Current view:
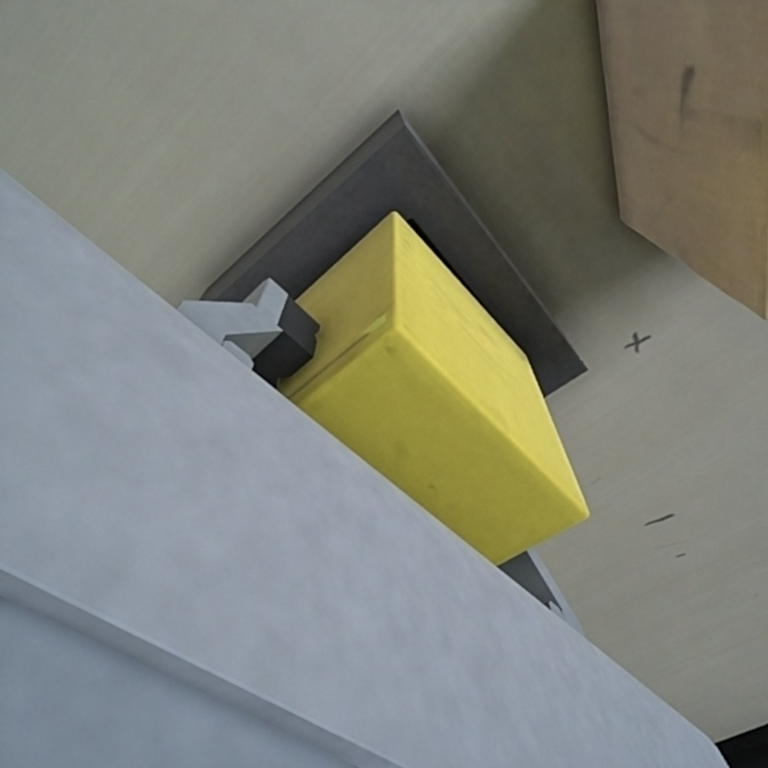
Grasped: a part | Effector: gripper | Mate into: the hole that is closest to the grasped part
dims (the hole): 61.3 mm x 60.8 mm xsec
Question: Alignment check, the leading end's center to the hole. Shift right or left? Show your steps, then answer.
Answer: Leading end at [386, 350], hole at [395, 356]
Gap along the axis ≈ 5.7 mm
Pushed straight in, it lands at [386, 341]
Its miss has a component of 8.6 px left
Scale that way ≈ 3.24 px/mm
Offset = 8.6 / 3.24 = 2.7 mm
Answer: right
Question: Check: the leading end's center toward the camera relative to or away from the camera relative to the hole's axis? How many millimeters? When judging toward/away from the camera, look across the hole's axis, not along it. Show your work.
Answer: Leading end at [386, 350], hole at [395, 356]
Gap along the axis ≈ 5.7 mm
Pushed straight in, it lands at [386, 341]
Its miss has a component of 15.3 px toward the camera
Scale that way ≈ 2.85 px/mm
Offset = 15.3 / 2.85 = 5.4 mm
Answer: toward, 5.4 mm
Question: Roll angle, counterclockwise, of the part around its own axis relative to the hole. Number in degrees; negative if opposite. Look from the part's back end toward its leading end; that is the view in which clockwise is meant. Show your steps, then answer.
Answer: Across its leading end, its midline runs from [318, 404] to [465, 287]
Matched to the hole, that would run from [315, 402] to [468, 291]
So it's rolled about 3° counterclockwise
Answer: 3
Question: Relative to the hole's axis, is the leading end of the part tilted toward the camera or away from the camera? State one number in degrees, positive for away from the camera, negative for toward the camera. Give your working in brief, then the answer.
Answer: Leading end at [386, 350]
50 mm back along its center line: [385, 465]
If it were straight, that would be at [392, 460]
The difference has a component of 4.5 px away from the camera
At about 3.49 px/mm, that's 4.5 / 3.49 = 1.3 mm
Its back end leans asin(1.3 / 50) = 1° that way, so its leading end points toward the camera
Answer: -1
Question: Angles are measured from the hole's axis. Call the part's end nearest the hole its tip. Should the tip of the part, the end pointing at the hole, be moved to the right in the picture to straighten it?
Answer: No
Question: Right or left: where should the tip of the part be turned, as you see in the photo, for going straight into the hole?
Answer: left
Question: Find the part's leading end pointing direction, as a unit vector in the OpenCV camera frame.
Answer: [0.01, -0.56, 0.83]
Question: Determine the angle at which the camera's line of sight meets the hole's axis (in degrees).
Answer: 29 deg
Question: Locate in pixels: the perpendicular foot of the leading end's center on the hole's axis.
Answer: [396, 365]
